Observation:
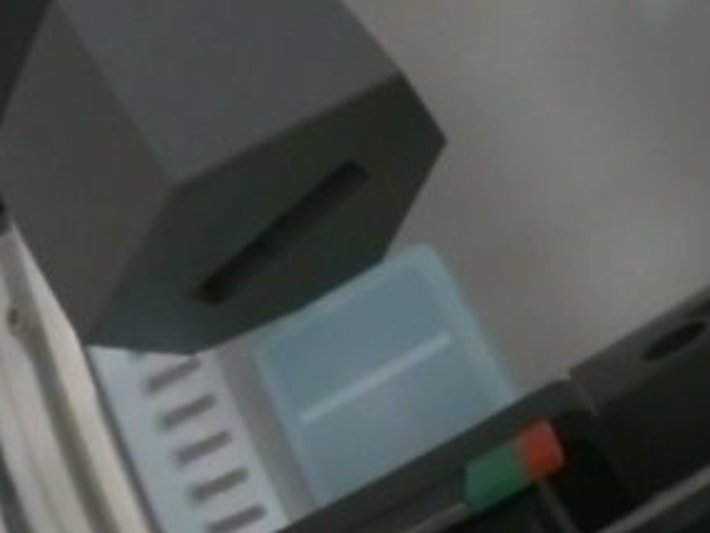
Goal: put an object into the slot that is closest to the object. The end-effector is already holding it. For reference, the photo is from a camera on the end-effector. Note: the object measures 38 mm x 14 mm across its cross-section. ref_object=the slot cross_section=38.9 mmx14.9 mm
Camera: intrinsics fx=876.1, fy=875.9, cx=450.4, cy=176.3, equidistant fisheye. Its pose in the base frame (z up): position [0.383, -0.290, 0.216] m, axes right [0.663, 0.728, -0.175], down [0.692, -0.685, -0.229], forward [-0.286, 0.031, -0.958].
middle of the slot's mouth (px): [280, 236]
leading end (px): [344, 300]
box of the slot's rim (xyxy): [184, 158, 371, 306]
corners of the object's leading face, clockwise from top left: [242, 339], [421, 235], [442, 262], [275, 358]
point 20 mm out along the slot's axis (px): [343, 322]
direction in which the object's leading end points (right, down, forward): [-0.45, -0.76, 0.48]
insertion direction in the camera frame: [-0.62, -0.73, 0.29]
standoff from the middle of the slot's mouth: 17 mm
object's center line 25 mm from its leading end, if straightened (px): [430, 412]
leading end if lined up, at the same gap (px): [333, 308]
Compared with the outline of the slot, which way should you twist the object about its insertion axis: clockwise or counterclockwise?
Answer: Twist it counterclockwise.
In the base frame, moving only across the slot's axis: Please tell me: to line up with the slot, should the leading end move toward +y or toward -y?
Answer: -y
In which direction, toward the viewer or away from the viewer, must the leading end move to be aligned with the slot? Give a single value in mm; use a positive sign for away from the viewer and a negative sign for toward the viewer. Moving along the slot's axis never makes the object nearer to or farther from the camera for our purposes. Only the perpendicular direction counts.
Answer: 0
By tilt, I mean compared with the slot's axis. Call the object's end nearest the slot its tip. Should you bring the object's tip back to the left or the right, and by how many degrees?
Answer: The left, 11°
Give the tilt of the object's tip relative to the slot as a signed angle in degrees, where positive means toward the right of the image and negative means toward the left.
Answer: +11°
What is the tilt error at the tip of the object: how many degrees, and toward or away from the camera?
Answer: 10° away from the camera
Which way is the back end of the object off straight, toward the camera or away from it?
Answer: Toward the camera, by 10°.
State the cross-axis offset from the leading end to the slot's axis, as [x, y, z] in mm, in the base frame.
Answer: [-0.2, -2.4, 0.2]
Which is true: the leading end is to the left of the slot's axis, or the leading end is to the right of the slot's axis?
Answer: right
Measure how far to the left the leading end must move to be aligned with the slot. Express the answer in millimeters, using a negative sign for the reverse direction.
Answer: 2
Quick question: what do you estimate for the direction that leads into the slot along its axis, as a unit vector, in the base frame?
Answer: [-1.00, 0.06, 0.00]
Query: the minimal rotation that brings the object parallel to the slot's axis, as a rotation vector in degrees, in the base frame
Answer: [1, 12, 9]
